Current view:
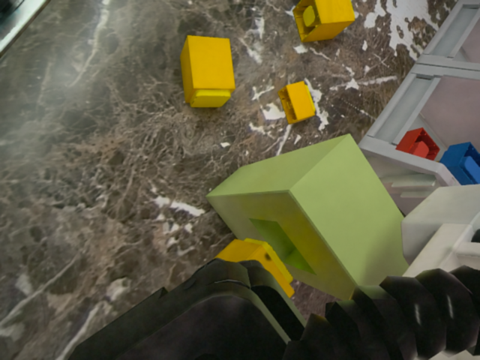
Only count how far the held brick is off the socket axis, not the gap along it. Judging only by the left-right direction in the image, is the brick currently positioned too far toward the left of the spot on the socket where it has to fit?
No

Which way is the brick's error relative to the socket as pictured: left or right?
Right

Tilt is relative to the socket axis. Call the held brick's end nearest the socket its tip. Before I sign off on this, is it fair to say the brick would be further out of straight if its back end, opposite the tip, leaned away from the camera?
No

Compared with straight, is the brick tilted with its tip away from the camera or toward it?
It's tilted with its tip away from the camera.

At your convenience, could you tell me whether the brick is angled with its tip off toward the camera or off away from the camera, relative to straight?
Away
